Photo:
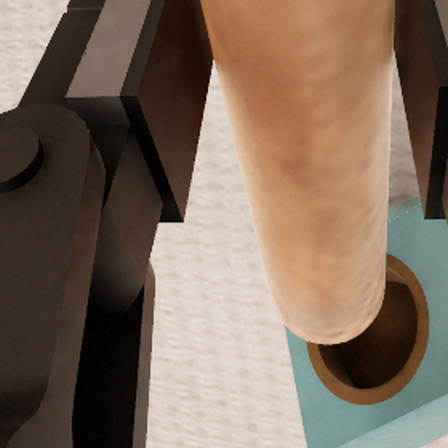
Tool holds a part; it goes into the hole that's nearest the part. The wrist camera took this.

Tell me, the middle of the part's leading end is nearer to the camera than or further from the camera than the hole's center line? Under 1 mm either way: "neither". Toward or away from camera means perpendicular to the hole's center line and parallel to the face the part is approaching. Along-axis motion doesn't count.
Further
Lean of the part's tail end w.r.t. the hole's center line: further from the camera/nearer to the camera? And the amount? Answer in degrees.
Nearer, 19°
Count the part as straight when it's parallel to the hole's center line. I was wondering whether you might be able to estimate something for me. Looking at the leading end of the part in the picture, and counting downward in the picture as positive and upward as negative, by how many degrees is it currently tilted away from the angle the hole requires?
+18°
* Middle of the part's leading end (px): (326, 280)
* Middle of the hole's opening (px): (364, 321)
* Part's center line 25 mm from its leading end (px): (320, 223)
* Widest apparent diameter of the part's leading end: 123 px
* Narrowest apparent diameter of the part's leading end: 116 px
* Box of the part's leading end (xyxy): [268, 223, 384, 346]
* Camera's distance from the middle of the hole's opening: 16.7 cm
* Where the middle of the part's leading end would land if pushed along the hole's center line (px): (364, 309)
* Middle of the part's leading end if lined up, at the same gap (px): (326, 292)
